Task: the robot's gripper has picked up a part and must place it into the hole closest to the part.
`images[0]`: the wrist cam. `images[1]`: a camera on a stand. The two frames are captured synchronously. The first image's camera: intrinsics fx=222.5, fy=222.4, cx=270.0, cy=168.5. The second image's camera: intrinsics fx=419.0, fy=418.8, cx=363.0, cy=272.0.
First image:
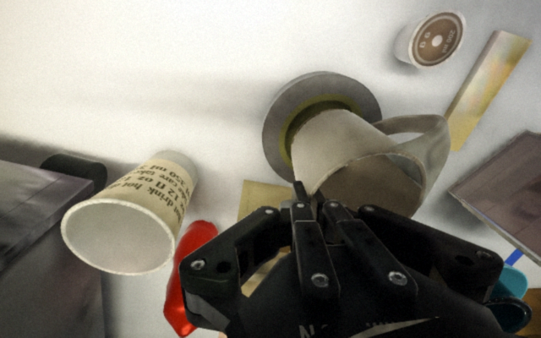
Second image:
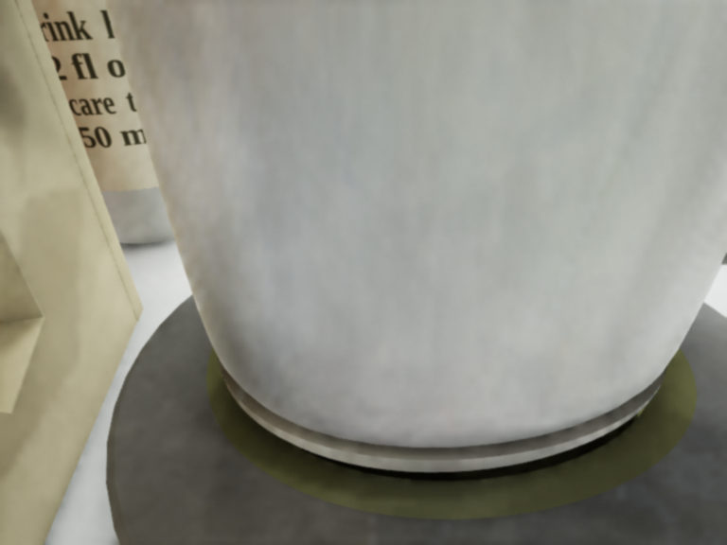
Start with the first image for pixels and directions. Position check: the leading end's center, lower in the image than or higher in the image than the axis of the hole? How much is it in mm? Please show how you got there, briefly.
Leading end at [327, 145], hole at [321, 138]
Gap along the axis ≈ 9.2 mm
Pushed straight in, it lands at [325, 142]
Its miss has a component of 3.9 px down in the image
Scale that way ≈ 0.84 px/mm
Offset = 3.9 / 0.84 = 4.6 mm
Final answer: lower, 4.6 mm

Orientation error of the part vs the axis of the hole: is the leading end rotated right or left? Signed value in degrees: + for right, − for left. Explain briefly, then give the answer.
Leading end at [327, 145]
50 mm back along its center line: [342, 168]
If it were straight, that would be at [341, 167]
The difference has a component of 0.5 px right
At about 1.1 px/mm, that's 0.5 / 1.1 = 0.5 mm
Its back end leans asin(0.5 / 50) = 1° that way, so its leading end points left
Final answer: -1

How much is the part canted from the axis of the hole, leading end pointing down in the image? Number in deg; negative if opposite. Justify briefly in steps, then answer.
Leading end at [327, 145]
50 mm back along its center line: [342, 168]
If it were straight, that would be at [341, 167]
The difference has a component of 1.2 px down in the image
At about 0.99 px/mm, that's 1.2 / 0.99 = 1.2 mm
Its back end leans asin(1.2 / 50) = 1° that way, so its leading end points up in the image
Final answer: -1
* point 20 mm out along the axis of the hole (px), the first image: [326, 145]
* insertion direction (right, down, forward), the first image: [-0.03, -0.49, 0.87]
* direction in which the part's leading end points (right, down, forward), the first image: [-0.04, -0.51, 0.86]
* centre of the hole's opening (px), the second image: [433, 331]
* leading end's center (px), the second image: [428, 313]
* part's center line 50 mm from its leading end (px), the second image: [432, 33]
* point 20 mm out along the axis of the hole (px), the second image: [437, 253]
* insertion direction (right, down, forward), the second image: [0.05, 0.87, 0.50]
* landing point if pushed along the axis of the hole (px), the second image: [426, 348]

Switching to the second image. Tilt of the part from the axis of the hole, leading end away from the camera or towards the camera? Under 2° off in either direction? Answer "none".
none

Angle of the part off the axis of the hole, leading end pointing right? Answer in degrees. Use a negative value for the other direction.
1

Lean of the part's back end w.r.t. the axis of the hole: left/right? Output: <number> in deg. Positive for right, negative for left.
-1
